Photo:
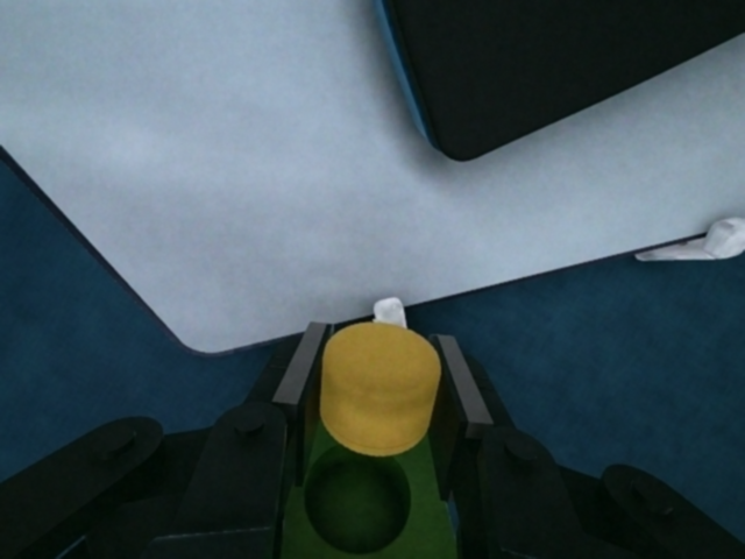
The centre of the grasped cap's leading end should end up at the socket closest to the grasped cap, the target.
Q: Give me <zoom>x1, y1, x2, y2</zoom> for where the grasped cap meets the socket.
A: <zoom>240, 259, 540, 559</zoom>
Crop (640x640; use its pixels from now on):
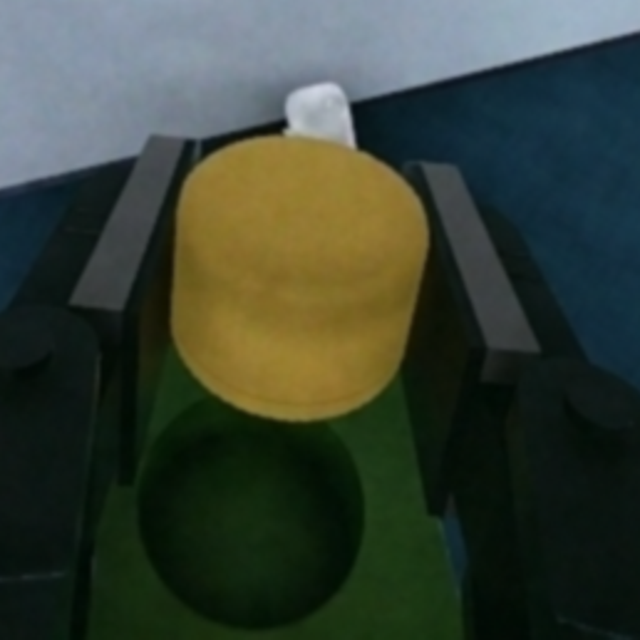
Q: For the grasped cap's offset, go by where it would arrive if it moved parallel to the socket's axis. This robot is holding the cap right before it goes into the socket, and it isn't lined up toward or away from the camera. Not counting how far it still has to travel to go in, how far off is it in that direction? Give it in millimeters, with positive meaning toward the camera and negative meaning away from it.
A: -3 mm
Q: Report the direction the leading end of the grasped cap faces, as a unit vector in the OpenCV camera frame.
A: [-0.10, 0.90, 0.43]
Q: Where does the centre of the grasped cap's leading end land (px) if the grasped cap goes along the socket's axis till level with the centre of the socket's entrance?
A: [259, 469]
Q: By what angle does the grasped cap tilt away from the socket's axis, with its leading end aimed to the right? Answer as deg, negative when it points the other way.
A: +2
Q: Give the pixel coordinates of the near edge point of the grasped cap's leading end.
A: [268, 420]
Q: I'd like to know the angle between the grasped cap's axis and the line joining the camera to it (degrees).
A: 43 degrees
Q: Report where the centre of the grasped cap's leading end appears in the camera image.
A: [288, 313]
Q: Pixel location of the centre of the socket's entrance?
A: [252, 491]
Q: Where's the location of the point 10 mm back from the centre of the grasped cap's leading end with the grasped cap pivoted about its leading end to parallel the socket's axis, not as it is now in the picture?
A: [299, 256]
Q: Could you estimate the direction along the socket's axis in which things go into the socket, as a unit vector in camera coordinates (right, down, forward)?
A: [-0.13, 0.89, 0.43]
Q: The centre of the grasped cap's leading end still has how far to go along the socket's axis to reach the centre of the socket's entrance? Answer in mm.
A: 33 mm
